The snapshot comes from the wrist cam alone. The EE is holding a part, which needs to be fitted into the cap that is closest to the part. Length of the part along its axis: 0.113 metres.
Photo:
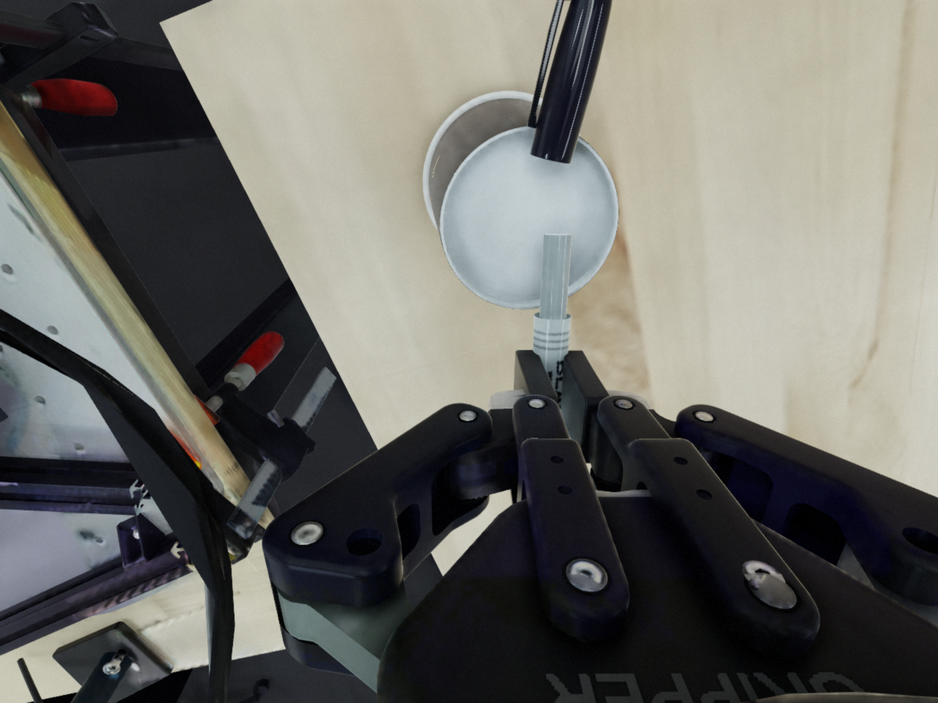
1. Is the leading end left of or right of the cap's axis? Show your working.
Leading end at (557, 234), cap at (549, 159)
Gap along the axis ≈ 20.8 mm
Pushed straight in, it lands at (577, 166)
Its miss has a component of 28.4 px right
Scale that way ≈ 3.32 px/mm
Offset = 28.4 / 3.32 = 8.6 mm
Final answer: Right
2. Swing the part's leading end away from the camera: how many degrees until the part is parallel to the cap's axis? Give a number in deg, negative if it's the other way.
-8
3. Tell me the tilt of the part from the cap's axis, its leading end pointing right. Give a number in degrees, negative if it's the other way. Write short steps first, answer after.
Leading end at (557, 234)
30 mm back along its center line: (552, 325)
If it were straight, that would be at (532, 319)
The difference has a component of 20.0 px right
At about 2.94 px/mm, that's 20.0 / 2.94 = 6.8 mm
Its rear end leans asin(6.8 / 30) = 13° that way, so its leading end points left
Final answer: -13
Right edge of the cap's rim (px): (566, 163)
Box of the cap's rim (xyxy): [533, 155, 566, 163]
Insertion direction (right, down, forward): [0.20, -0.87, -0.45]
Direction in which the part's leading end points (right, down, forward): [0.00, -0.95, -0.30]
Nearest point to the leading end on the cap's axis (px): (532, 226)
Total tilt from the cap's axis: 15°
